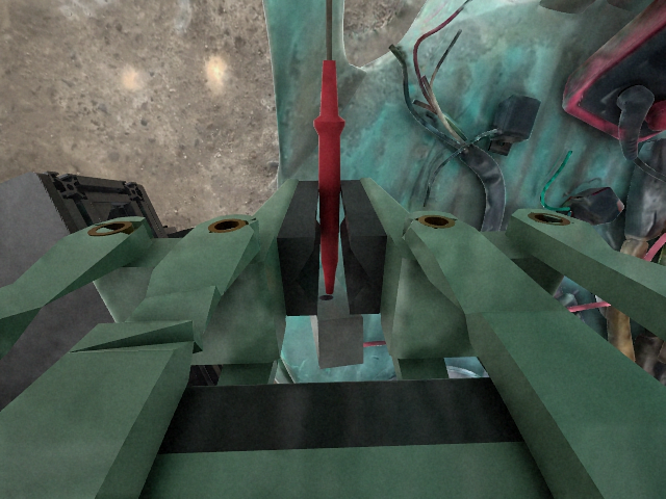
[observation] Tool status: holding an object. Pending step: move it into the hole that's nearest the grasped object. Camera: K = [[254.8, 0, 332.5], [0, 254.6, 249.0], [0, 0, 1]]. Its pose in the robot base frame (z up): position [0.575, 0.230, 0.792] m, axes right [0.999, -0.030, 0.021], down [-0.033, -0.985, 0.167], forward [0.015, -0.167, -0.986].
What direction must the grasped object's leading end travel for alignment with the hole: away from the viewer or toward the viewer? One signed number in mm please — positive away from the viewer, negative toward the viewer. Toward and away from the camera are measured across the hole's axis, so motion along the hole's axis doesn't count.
5.4

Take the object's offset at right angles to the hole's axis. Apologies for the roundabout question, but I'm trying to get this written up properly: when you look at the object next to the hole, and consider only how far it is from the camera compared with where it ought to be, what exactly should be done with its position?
Move it farther from the camera

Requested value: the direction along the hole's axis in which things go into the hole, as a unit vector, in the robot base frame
[0.00, -1.00, 0.00]

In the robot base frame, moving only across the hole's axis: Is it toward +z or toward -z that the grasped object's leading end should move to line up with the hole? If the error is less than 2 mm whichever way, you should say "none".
-z

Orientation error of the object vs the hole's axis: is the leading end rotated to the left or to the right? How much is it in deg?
left, 1°

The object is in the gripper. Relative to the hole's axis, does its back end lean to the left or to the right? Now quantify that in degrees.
right, 1°

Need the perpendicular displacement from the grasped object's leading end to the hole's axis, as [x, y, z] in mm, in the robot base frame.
[-1.8, 0.0, -5.4]

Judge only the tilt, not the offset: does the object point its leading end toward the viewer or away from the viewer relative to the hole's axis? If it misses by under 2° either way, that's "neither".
away
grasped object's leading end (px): (329, 291)
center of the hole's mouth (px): (326, 297)
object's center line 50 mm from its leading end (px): (329, 188)
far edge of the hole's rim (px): (326, 295)
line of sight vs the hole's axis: 70°
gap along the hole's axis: 4.7 mm
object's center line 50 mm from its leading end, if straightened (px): (326, 183)
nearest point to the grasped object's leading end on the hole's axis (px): (325, 288)
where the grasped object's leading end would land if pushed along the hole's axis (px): (330, 301)
